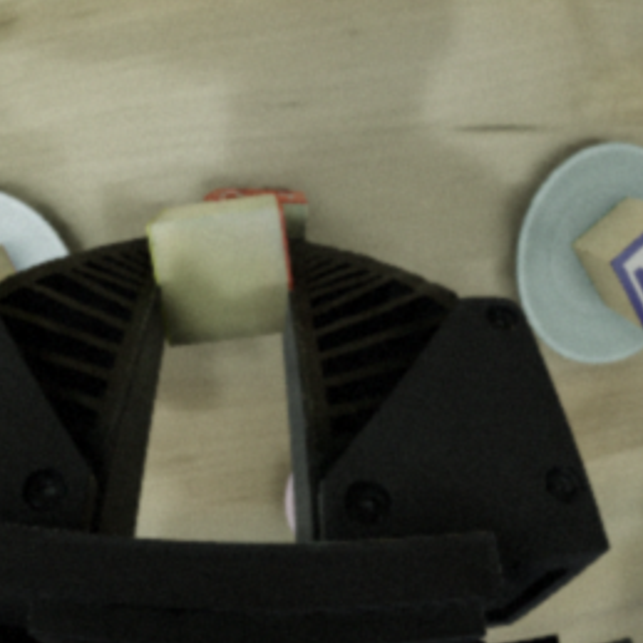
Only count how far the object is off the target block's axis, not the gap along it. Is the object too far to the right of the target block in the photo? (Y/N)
N

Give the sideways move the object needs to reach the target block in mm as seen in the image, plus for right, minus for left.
+6.6 mm

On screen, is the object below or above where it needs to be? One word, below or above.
above

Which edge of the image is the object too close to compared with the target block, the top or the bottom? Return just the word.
top

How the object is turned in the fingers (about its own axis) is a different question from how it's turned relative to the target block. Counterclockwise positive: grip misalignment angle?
+9.3°

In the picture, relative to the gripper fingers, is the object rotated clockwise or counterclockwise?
It's rotated counterclockwise.

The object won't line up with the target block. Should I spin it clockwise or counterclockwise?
Spin it 9.1° clockwise.

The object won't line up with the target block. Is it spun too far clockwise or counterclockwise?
It's spun 9.1° too far counterclockwise.

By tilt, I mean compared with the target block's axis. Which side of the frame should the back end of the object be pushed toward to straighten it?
Left

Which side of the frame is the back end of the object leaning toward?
Right
